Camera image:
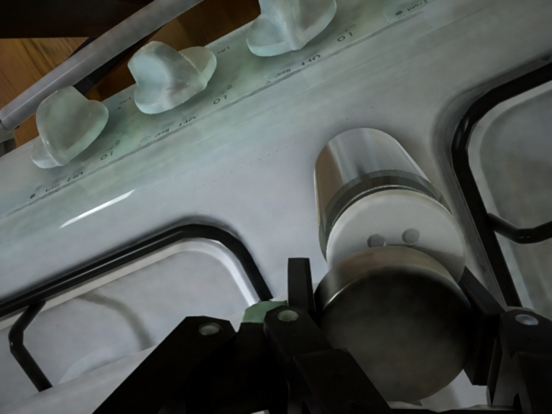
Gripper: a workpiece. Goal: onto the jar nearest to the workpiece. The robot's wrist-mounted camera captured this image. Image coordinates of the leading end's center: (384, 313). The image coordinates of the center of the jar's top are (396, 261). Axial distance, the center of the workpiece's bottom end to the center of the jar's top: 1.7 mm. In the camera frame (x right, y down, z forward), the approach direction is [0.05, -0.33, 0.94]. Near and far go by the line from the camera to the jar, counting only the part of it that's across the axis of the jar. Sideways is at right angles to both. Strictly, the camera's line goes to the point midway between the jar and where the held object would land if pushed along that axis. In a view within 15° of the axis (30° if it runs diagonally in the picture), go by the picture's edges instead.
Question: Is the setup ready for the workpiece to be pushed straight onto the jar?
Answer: No. Tilt the workpiece's rear end 3° left, pivoting on its leading end. Shift the workpiece 8 mm right and 14 mm to the near side. Then slide it straight on.
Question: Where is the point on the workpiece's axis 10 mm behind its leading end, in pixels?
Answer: (391, 332)
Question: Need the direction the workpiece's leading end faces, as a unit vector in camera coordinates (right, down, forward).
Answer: [0.00, -0.33, 0.94]
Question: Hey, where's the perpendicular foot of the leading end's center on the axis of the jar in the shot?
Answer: (397, 263)
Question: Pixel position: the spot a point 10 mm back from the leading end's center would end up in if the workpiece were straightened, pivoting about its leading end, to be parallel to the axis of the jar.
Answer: (389, 332)
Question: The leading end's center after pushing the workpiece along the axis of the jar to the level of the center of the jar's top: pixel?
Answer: (383, 310)
